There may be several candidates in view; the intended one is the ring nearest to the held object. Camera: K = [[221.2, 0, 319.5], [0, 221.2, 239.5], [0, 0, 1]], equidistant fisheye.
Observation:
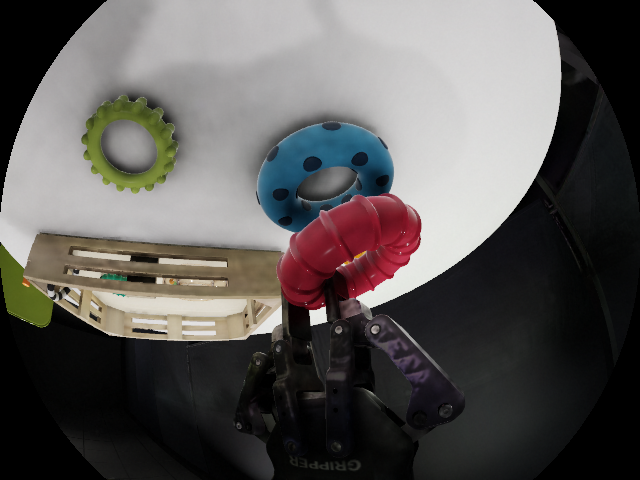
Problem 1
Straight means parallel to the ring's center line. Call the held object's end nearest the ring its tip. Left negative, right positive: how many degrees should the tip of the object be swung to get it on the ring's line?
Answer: 11°

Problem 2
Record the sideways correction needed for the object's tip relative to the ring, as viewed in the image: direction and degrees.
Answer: Right, 11°

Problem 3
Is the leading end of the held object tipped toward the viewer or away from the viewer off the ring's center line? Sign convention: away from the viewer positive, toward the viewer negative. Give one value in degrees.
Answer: +2

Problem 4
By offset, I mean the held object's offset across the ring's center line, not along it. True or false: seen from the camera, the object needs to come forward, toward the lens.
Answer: True

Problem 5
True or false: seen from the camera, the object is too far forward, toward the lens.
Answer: False

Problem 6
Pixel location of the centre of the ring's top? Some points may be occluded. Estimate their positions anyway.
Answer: (333, 201)

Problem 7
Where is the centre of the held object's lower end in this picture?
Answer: (343, 241)

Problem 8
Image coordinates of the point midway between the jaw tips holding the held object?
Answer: (312, 281)

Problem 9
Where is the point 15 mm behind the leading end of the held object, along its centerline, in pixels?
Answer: (353, 259)

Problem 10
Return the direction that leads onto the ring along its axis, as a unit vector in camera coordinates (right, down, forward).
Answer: [-0.22, -0.84, 0.50]

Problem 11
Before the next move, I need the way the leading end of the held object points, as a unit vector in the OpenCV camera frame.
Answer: [-0.39, -0.75, 0.54]

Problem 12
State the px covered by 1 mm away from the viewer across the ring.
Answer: 0.9

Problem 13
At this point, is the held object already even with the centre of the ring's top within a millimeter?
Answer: no

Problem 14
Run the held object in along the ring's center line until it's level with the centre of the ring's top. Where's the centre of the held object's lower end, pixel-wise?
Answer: (334, 214)
